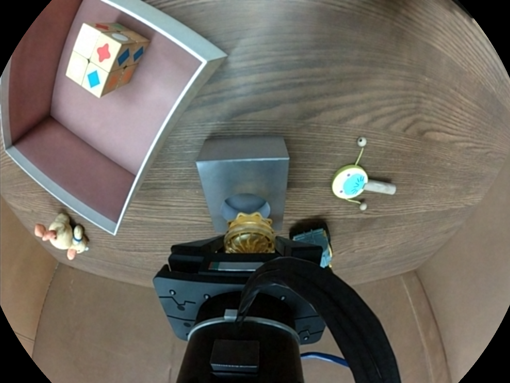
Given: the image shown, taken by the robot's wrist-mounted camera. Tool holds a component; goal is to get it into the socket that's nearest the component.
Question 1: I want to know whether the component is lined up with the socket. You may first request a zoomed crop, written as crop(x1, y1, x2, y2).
crop(180, 170, 280, 270)
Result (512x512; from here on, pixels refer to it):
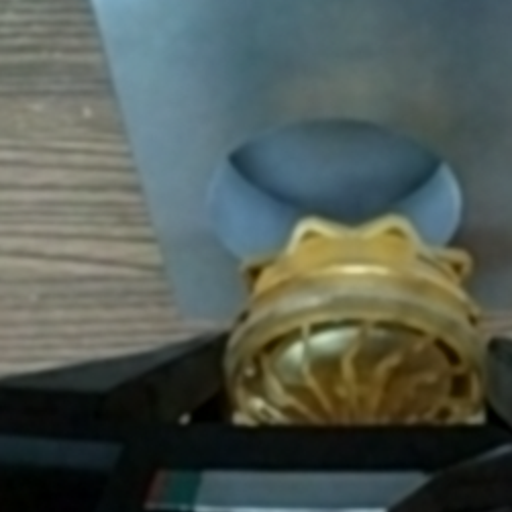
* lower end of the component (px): (358, 301)
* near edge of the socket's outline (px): (334, 117)
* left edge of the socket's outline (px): (207, 208)
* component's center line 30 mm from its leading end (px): (358, 420)
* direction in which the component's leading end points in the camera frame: [-0.01, -0.60, 0.80]
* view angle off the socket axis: 48 degrees
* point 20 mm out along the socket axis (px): (332, 287)
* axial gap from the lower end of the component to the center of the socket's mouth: 16 mm
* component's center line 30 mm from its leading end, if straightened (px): (358, 427)

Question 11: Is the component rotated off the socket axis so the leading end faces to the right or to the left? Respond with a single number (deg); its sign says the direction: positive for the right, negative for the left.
0

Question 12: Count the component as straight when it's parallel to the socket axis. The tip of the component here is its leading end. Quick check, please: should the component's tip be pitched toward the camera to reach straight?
Yes

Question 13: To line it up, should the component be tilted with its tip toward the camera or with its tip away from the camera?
Tilt it 5° with its tip toward the camera.

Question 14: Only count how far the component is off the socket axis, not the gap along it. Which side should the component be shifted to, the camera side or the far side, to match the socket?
The camera side, 10 mm.
